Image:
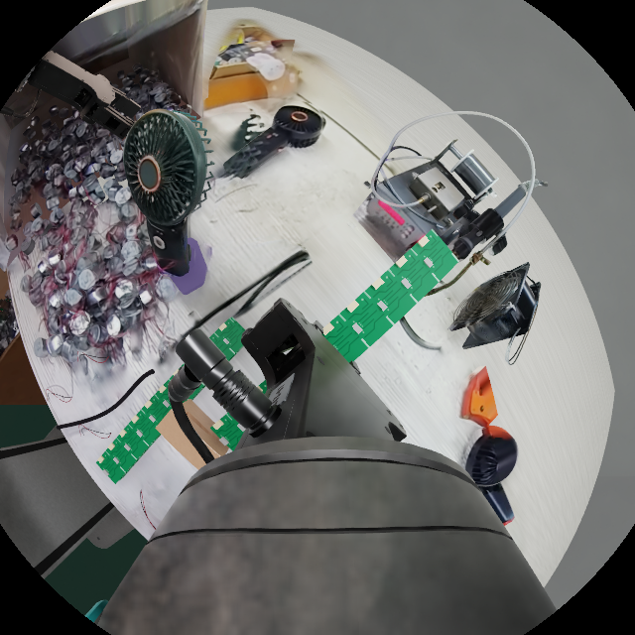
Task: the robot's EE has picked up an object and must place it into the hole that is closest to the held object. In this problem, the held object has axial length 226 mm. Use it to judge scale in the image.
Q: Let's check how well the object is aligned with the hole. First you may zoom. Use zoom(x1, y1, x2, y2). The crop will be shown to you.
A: zoom(150, 370, 280, 500)
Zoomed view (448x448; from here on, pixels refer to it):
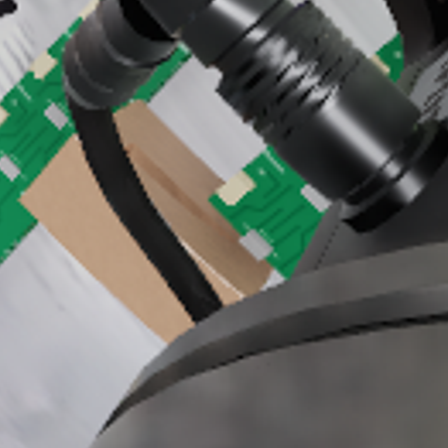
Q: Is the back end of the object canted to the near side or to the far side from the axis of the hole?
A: near side
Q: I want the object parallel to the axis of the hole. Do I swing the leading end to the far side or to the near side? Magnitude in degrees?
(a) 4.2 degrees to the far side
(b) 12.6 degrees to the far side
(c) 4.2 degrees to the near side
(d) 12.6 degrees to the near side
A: d
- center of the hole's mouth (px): x=180, y=197
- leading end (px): x=251, y=248
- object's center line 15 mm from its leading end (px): x=291, y=216
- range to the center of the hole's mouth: 22.2 cm
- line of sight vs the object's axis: 52.0 degrees
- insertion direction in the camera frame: [-0.68, 0.72, -0.14]
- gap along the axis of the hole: 3 mm
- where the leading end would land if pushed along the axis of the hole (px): x=243, y=256
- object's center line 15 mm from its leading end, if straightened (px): x=291, y=207
